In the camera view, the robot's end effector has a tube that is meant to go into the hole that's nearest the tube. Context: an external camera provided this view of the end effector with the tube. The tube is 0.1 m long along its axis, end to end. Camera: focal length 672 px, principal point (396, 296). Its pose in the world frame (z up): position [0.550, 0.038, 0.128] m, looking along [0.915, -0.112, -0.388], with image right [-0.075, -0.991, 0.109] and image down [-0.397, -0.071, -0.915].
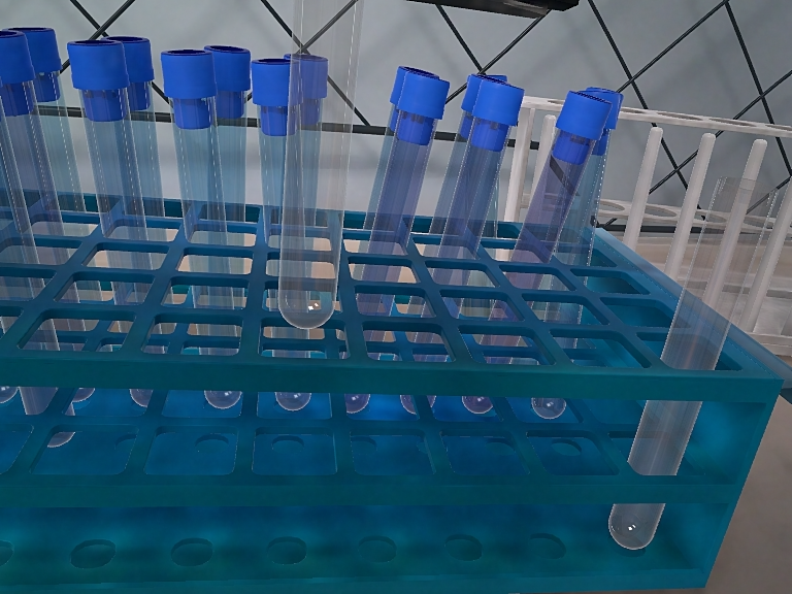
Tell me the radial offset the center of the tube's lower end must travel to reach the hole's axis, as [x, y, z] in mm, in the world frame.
[2.9, 0.2, 0.0]

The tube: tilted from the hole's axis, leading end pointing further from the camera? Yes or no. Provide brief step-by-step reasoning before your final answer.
If it were straight, the tube would be seen about 64° from end-on
It's seen about 61° from end-on
Its top leans 64 - 61 = 3° nearer to the camera, so its leading end points further from the camera
Final answer: yes

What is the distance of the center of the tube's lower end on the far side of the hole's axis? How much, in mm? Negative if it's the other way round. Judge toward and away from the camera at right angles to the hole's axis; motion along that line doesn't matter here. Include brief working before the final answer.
Leading end at (305, 325), hole at (303, 336)
Gap along the axis ≈ 4.1 mm
Pushed straight in, it lands at (303, 343)
Its miss has a component of 6.2 px nearer to the camera
Scale that way ≈ 2.14 px/mm
Offset = 6.2 / 2.14 = 2.9 mm
Final answer: -2.9

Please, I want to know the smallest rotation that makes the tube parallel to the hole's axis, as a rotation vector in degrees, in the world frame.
[-1, 3, 0]

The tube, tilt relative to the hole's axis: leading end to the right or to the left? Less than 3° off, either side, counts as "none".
none
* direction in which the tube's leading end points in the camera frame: [-0.12, 0.89, 0.44]
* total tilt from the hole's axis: 3°
